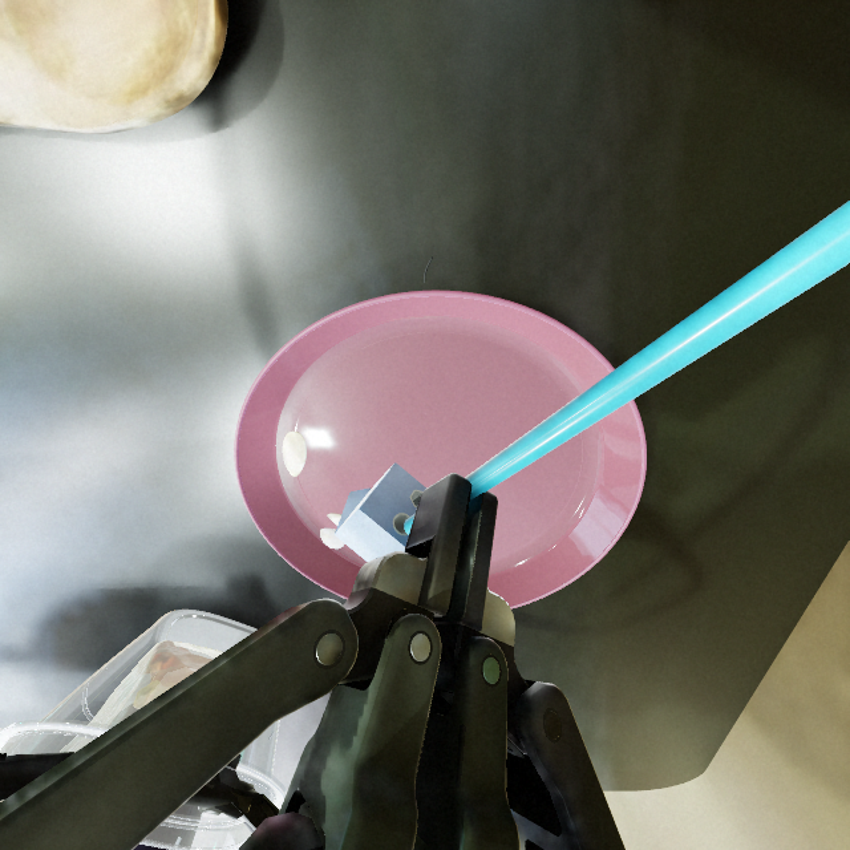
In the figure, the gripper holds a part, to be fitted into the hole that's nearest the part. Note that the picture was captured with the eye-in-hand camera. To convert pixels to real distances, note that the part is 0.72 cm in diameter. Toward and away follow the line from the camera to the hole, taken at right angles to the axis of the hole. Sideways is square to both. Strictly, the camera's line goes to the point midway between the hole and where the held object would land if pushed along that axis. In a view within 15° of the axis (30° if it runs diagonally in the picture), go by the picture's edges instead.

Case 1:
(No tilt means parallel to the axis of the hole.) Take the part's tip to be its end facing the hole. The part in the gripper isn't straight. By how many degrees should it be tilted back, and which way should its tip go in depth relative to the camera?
3.9°, tip away from the camera

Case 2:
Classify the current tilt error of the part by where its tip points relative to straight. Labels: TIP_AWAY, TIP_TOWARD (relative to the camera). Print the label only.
TIP_TOWARD

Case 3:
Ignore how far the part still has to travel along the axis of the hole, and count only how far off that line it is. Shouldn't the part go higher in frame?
Yes
